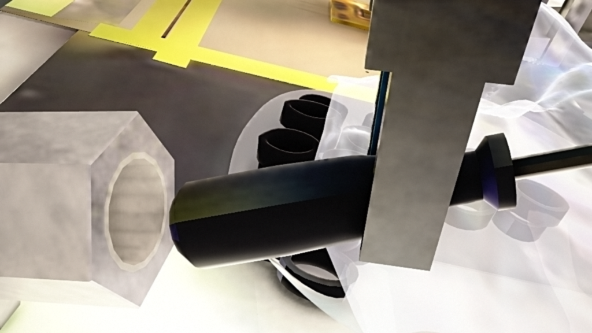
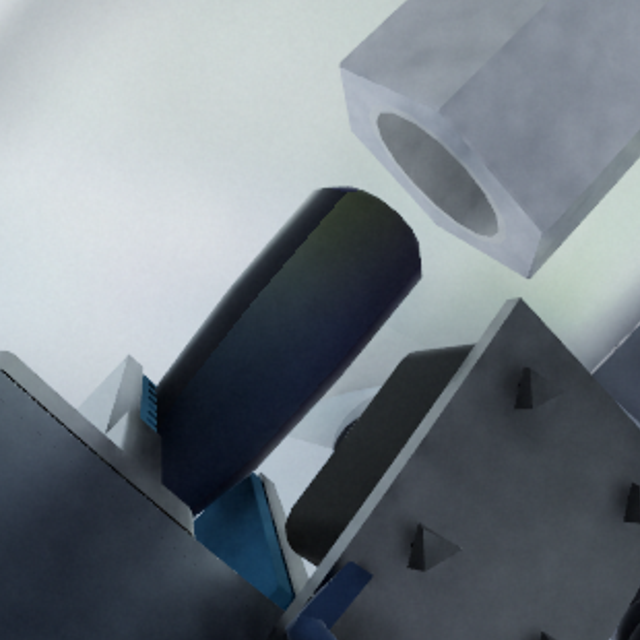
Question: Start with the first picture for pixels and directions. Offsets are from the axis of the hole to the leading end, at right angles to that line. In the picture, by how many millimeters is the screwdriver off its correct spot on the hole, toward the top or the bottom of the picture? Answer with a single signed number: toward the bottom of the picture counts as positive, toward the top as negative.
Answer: +4.0 mm
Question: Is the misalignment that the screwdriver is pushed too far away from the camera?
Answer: Yes
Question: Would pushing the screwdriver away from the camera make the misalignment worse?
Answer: Yes
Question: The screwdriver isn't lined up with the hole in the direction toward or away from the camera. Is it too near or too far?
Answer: Too far
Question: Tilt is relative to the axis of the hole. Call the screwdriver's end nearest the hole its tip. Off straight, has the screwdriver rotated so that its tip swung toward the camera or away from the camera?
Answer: Away from the camera
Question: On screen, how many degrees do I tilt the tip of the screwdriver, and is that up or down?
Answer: 11°, up
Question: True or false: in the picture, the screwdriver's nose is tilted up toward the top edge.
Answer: False
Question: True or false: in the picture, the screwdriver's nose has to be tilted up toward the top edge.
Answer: True
